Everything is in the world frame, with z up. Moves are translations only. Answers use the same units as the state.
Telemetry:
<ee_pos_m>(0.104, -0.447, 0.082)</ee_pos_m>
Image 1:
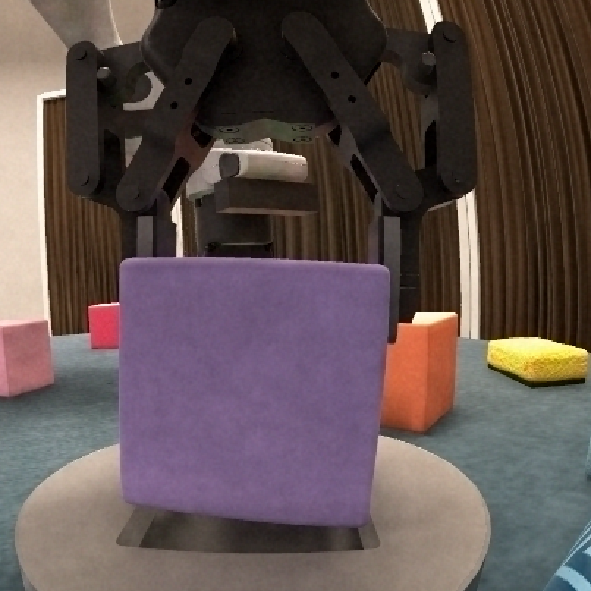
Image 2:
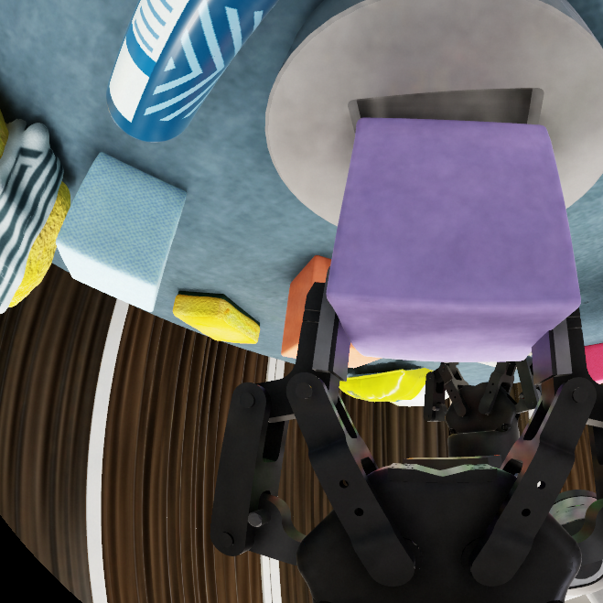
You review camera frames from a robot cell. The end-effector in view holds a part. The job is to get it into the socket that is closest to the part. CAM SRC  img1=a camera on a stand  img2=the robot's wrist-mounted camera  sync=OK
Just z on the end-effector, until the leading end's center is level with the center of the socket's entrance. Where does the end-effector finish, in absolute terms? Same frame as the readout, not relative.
(0.104, -0.447, 0.078)
